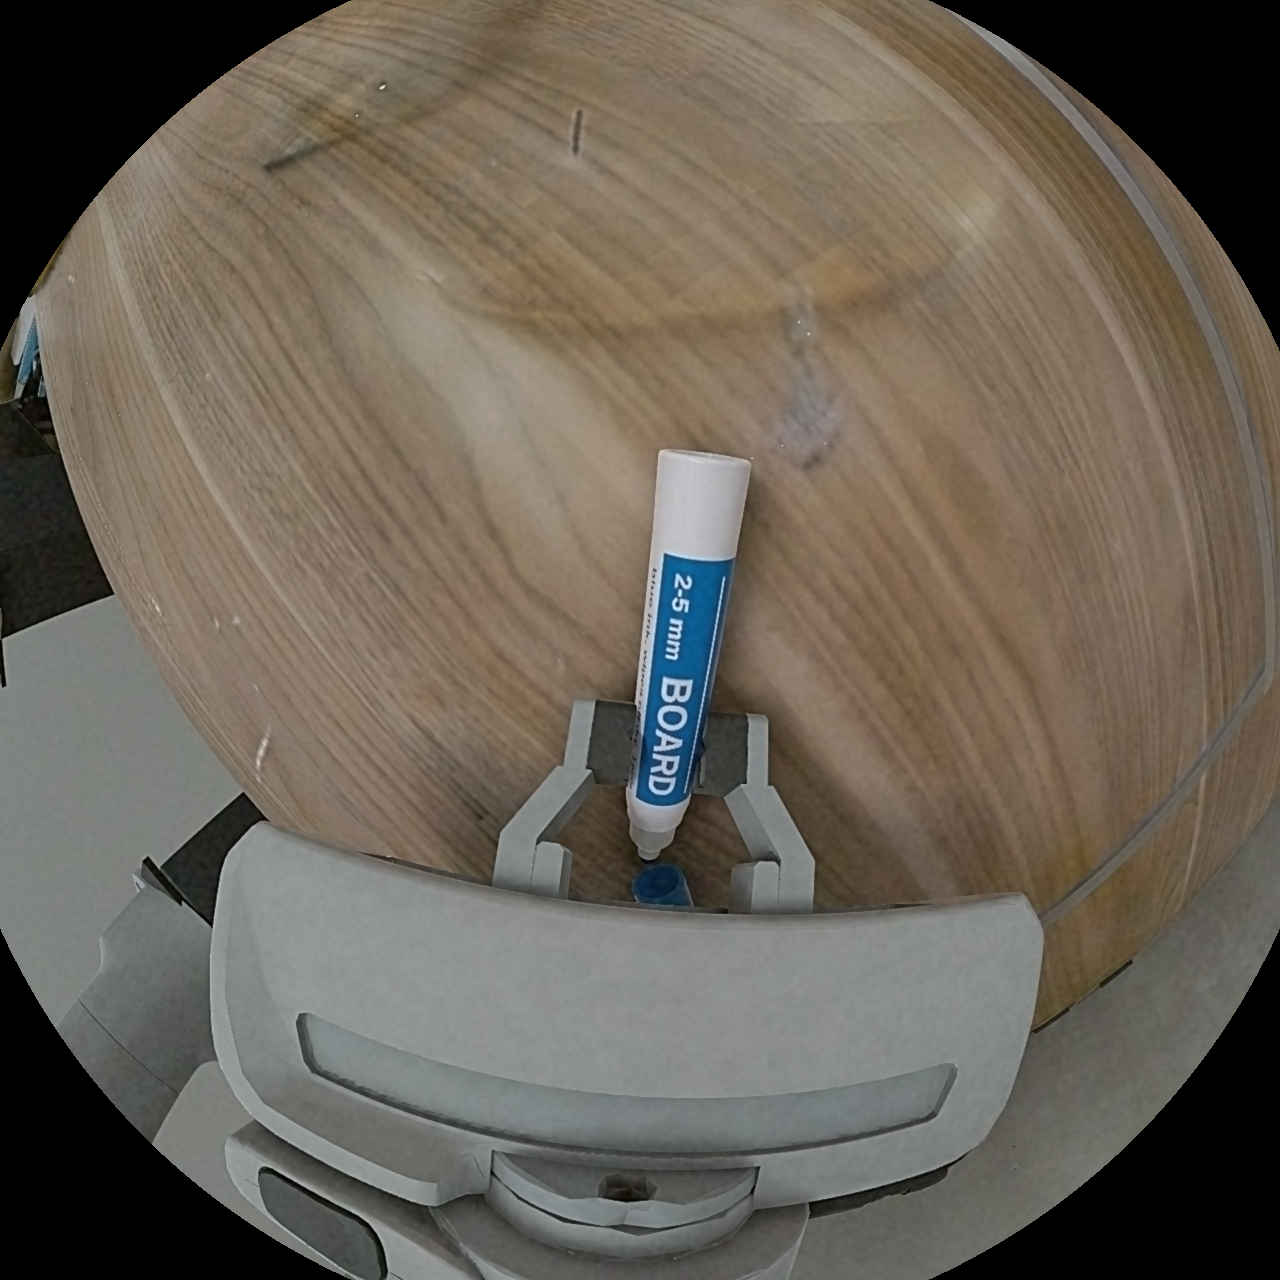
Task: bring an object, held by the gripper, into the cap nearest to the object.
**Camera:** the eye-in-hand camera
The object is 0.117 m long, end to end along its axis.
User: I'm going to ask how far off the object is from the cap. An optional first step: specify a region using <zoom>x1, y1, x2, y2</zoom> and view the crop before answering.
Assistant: <zoom>540, 770, 690, 920</zoom>
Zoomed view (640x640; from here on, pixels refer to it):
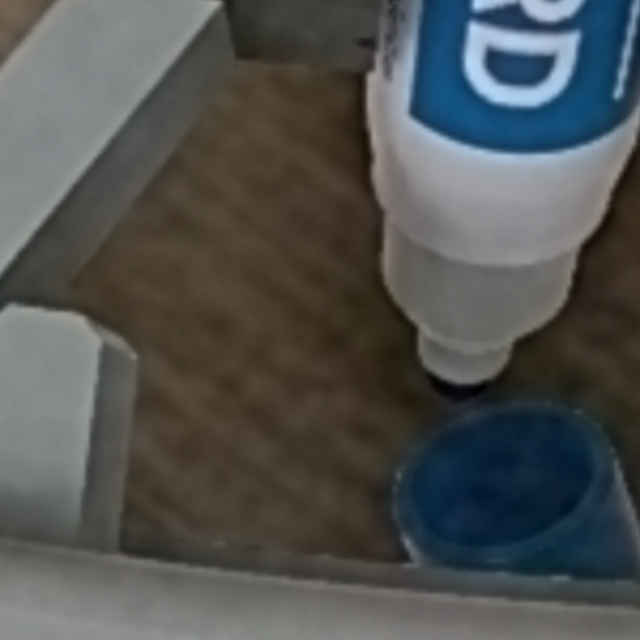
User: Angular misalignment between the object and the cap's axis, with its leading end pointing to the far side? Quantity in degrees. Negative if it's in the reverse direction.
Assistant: 14
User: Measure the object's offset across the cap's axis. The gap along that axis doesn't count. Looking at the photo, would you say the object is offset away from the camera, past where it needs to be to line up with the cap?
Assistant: No
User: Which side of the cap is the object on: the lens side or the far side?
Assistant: the lens side
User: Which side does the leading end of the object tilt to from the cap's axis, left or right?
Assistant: left
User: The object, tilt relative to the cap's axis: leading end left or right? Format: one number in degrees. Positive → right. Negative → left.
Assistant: -18
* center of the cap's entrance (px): [502, 477]
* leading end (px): [454, 401]
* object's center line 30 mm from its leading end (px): [501, 116]
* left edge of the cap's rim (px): [412, 509]
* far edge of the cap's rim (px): [479, 419]
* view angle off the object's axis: 38°
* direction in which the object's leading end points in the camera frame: [-0.09, 0.90, 0.43]
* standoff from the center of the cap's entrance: 10.6 mm
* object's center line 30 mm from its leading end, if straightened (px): [337, 82]
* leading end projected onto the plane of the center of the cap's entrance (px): [490, 495]
